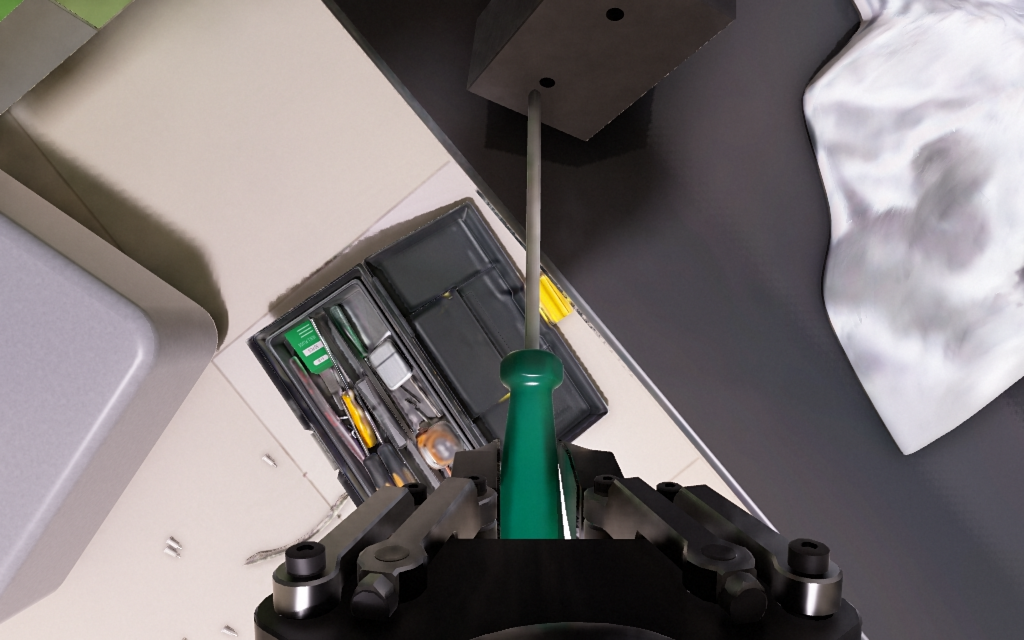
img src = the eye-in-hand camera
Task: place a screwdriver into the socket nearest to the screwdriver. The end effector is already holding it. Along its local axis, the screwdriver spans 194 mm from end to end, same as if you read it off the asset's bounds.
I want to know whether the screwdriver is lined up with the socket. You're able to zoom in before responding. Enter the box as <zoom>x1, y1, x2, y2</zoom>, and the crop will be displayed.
<zoom>430, 50, 580, 200</zoom>
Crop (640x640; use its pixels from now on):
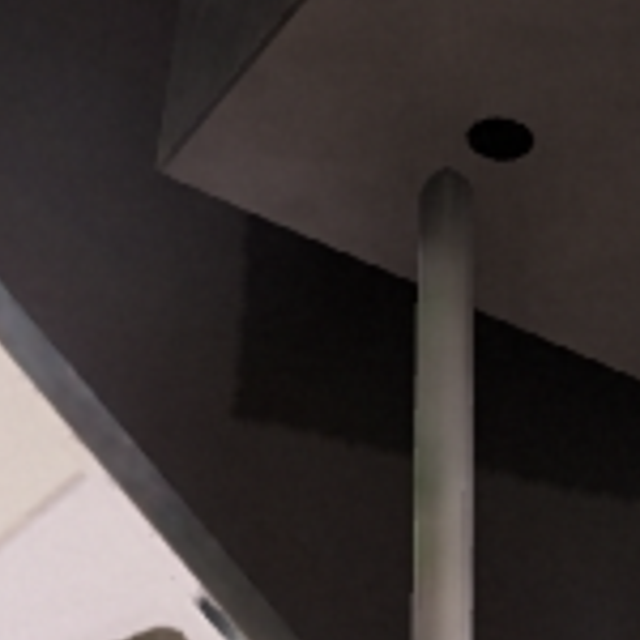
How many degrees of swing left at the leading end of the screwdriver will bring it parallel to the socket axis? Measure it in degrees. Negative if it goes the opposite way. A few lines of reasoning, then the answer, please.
Leading end at [447, 179]
30 mm back along its center line: [444, 493]
If it were straight, that would be at [412, 488]
The difference has a component of 33.1 px right
At about 12.55 px/mm, that's 33.1 / 12.55 = 2.6 mm
Its rear end leans asin(2.6 / 30) = 5° that way, so its leading end points left
Answer: -5
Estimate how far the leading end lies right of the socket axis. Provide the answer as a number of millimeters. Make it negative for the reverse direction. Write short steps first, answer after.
Leading end at [447, 179], socket at [500, 139]
Gap along the axis ≈ 5.8 mm
Pushed straight in, it lands at [453, 121]
Its miss has a component of 48.7 px left
Scale that way ≈ 11.94 px/mm
Offset = 48.7 / 11.94 = 4.1 mm
Answer: -4.1
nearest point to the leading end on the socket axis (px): [494, 196]
